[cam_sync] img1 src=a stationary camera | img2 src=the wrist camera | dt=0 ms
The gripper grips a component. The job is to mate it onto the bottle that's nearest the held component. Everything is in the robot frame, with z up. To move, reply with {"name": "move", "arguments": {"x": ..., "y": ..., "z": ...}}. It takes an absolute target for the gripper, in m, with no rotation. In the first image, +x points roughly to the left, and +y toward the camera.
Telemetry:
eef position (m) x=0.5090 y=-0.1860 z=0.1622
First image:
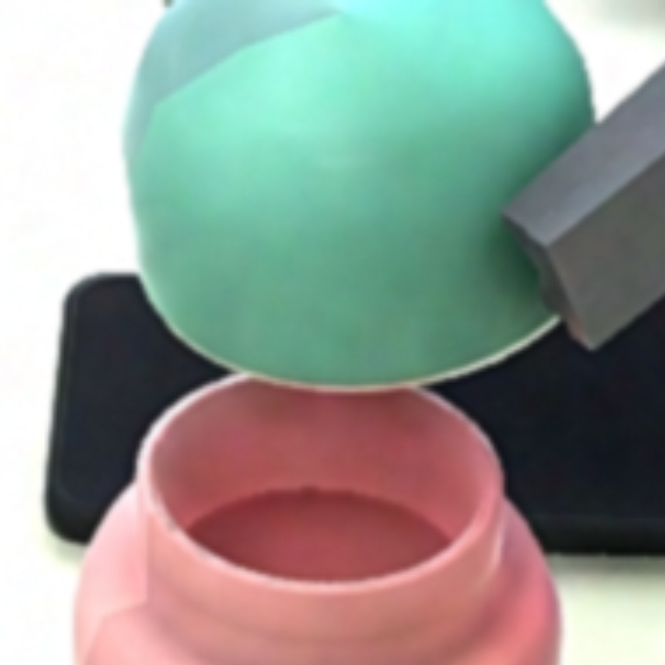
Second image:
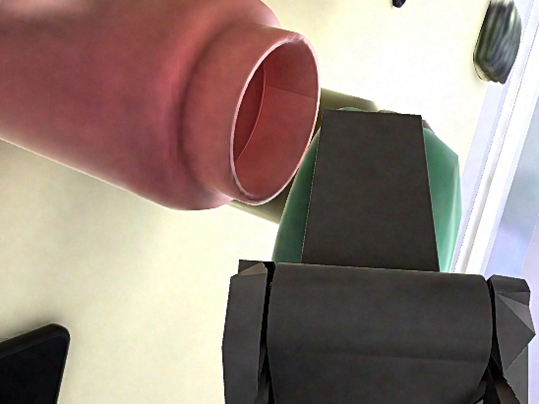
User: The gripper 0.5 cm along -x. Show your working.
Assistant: Now at x=0.5090 y=-0.1860 z=0.1622
Move by x=-0.0050 y=0.0000 z=0.0000
x: 0.5090 - 0.0050 = 0.5040
y: -0.1860 + 0.0000 = -0.1860
z: 0.1622 + 0.0000 = 0.1622
=> {"name": "move", "arguments": {"x": 0.5040, "y": -0.1860, "z": 0.1622}}
